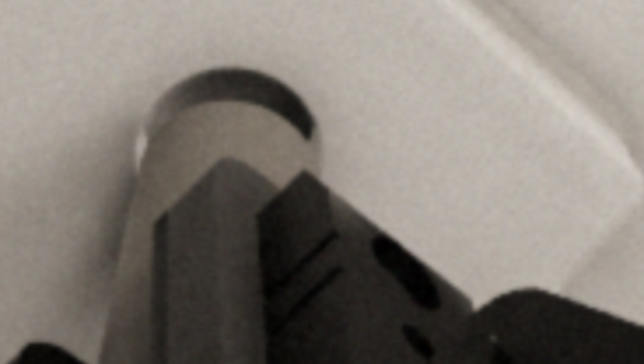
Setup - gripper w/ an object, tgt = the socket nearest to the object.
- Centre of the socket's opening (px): (229, 158)
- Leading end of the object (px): (229, 180)
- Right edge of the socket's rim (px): (322, 155)
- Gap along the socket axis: 5.1 mm
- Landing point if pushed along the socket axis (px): (228, 161)
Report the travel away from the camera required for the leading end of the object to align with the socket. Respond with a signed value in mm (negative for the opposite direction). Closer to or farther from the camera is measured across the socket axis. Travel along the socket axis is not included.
-0.3
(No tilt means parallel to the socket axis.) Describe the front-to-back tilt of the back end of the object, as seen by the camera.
Leaning away from the camera
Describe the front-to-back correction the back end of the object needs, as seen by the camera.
Leaning toward the camera
